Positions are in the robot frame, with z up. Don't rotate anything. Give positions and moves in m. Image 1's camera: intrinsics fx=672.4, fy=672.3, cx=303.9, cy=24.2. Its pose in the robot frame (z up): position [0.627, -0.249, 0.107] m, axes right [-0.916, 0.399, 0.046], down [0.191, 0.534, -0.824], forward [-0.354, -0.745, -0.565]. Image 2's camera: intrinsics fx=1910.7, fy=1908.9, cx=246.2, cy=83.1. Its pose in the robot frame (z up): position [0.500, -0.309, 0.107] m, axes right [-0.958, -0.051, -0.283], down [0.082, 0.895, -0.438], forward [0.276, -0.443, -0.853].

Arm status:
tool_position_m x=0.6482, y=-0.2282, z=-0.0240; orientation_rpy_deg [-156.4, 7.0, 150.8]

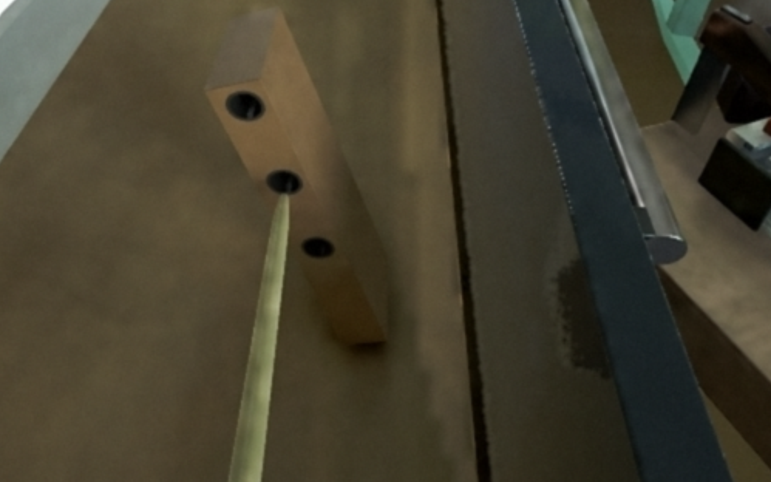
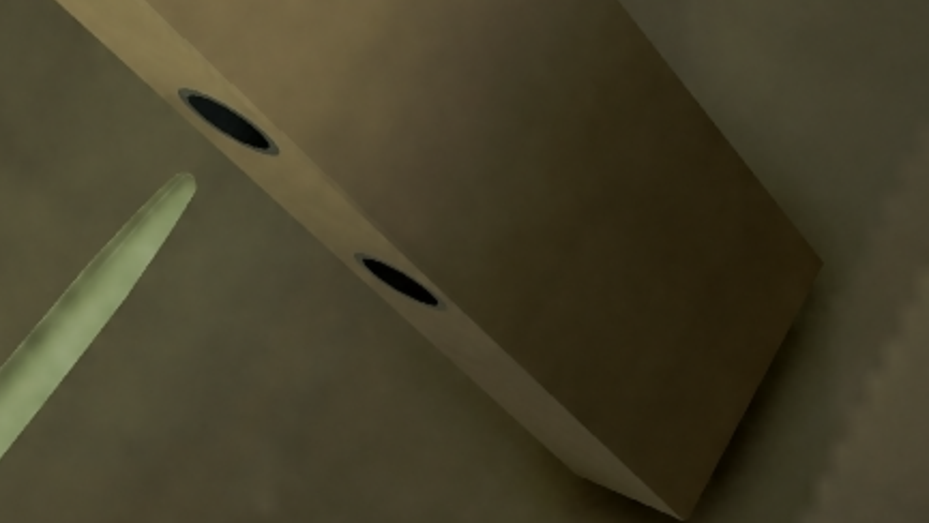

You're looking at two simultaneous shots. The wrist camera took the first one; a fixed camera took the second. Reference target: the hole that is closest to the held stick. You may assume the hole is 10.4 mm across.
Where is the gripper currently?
x=0.6482, y=-0.2282, z=-0.0240
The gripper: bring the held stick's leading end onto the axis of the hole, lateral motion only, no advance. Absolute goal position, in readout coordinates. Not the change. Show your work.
Now at x=0.6482, y=-0.2282, z=-0.0240
Move by x=0.0008, y=-0.0005, z=-0.0024
x: 0.6482 + 0.0008 = 0.6490
y: -0.2282 - 0.0005 = -0.2287
z: -0.0240 - 0.0024 = -0.0264
Answer: x=0.6490, y=-0.2287, z=-0.0264
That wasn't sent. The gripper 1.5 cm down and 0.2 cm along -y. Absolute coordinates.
x=0.6482, y=-0.2302, z=-0.0390
